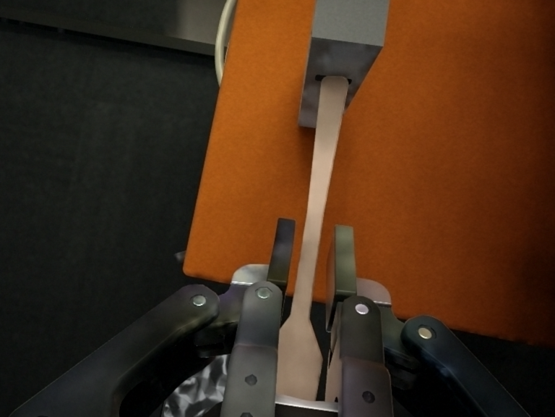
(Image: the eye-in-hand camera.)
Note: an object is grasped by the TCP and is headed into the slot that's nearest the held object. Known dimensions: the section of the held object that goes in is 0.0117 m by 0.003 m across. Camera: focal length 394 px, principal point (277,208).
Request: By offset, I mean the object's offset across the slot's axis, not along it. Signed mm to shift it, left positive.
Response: 0.9 mm

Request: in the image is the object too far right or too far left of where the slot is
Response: too far right

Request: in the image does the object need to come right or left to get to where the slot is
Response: left

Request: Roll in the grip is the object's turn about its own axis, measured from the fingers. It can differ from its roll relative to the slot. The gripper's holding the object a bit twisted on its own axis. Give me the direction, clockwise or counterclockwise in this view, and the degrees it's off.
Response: Counterclockwise, 16°

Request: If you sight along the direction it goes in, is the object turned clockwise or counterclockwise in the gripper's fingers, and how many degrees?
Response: Counterclockwise, 16 degrees

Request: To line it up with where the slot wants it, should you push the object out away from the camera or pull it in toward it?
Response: Push out

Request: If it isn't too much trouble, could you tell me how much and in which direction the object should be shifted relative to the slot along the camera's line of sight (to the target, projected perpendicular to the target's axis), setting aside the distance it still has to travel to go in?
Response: 4.4 mm away from the camera

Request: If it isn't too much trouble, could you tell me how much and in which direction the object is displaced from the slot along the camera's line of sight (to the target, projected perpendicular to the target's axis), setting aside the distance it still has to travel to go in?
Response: 4.4 mm toward the camera

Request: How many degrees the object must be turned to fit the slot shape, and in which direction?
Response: 17° clockwise

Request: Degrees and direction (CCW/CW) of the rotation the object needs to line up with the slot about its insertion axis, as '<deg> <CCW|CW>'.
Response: 17 CW
